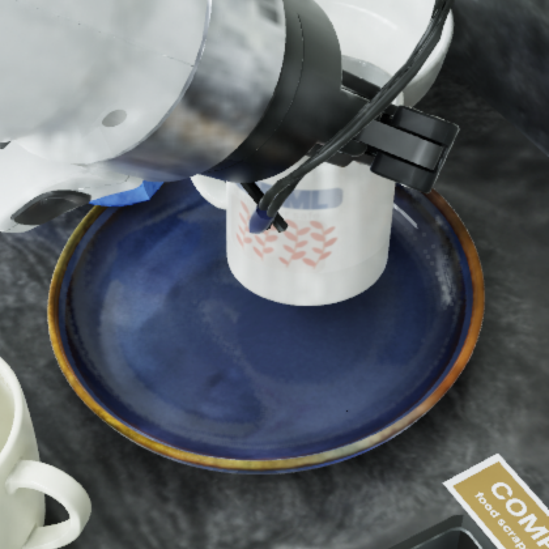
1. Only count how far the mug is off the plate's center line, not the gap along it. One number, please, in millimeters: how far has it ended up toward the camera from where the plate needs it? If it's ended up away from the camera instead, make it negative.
-8.5 mm

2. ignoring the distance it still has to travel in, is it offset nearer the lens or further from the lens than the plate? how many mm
further from the lens, 8.5 mm

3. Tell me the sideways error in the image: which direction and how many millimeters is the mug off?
Right, 25.3 mm

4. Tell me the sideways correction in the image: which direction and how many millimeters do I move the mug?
Left, 25.3 mm

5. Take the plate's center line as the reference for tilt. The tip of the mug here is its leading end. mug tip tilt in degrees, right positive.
-3.2

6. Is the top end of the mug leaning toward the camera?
No

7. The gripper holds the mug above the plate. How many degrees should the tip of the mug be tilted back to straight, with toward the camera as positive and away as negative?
-10.1°
